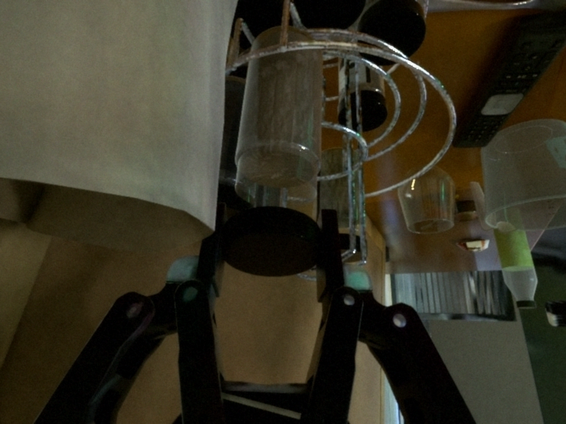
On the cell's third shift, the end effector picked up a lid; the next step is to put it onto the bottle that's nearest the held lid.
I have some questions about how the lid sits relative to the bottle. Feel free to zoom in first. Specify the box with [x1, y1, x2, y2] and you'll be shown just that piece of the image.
[190, 100, 360, 270]
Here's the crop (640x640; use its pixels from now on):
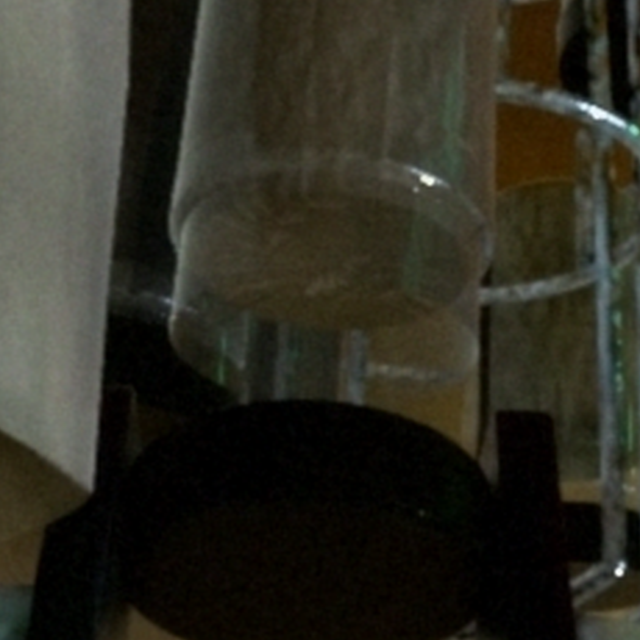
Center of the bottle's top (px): (329, 269)
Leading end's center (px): (309, 503)
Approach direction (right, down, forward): [0.06, -0.92, 0.38]
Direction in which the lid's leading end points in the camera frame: [0.02, -0.82, 0.57]
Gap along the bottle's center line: 32 mm
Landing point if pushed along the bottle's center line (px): (326, 280)
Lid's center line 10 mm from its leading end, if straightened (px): (303, 581)

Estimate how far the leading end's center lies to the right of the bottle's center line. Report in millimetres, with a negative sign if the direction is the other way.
0

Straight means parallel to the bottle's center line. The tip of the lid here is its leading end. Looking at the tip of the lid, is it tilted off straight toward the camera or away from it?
Away

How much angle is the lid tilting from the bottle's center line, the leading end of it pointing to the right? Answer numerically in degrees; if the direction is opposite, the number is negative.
-2

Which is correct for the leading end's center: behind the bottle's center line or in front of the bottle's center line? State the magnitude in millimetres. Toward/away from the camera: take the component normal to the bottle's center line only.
3 mm behind

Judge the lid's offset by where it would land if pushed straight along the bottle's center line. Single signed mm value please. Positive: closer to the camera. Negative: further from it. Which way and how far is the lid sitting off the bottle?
-3
